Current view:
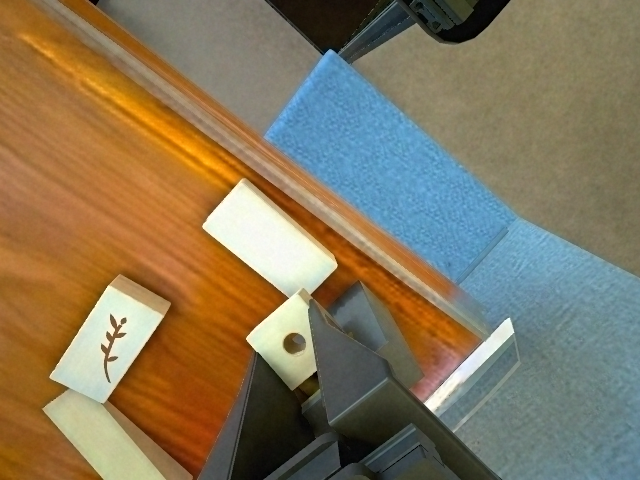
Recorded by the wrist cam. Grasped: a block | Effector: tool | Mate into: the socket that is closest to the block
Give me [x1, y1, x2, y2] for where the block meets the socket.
[210, 260, 380, 430]
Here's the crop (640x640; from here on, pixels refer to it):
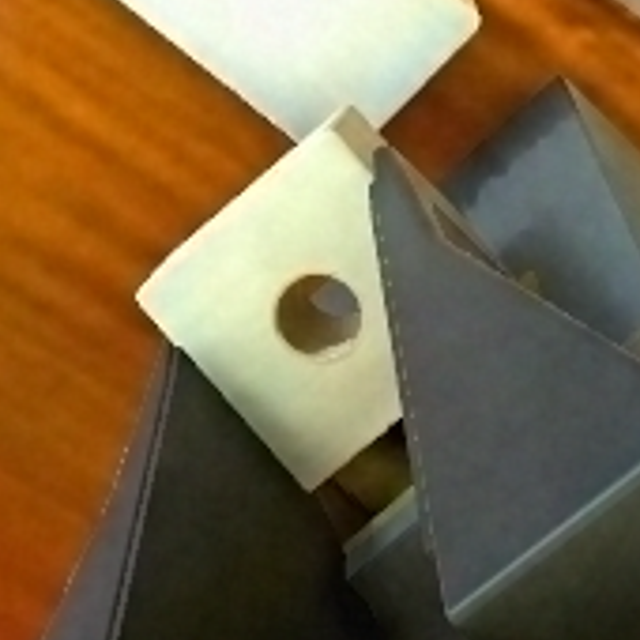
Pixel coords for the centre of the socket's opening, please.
(420, 425)
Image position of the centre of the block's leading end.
(413, 390)
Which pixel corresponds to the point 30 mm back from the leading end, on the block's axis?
(243, 195)
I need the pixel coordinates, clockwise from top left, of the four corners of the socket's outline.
(315, 468), (512, 296), (536, 377), (321, 564)
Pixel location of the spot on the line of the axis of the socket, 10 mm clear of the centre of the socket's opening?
(360, 374)
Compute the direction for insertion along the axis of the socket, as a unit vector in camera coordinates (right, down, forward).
[0.68, 0.68, 0.28]
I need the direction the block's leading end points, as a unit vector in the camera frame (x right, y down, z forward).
[0.66, 0.75, -0.01]
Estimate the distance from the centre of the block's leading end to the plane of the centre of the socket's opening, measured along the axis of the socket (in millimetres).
3 mm
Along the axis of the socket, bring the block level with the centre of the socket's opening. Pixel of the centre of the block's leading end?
(434, 408)
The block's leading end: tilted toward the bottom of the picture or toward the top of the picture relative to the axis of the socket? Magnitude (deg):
Down, 8°
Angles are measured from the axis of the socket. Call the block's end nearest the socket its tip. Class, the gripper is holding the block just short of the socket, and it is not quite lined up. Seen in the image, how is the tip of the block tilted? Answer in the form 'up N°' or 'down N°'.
down 8°
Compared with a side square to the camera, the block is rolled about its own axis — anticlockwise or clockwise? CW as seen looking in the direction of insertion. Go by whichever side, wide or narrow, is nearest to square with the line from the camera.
Clockwise
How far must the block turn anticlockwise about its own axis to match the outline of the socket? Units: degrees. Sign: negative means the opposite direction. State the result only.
1
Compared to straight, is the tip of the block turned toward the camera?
Yes
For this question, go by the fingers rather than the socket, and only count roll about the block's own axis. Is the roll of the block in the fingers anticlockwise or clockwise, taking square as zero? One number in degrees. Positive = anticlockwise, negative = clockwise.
1
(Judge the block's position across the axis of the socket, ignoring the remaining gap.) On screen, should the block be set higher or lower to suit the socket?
lower
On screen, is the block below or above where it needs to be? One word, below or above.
above
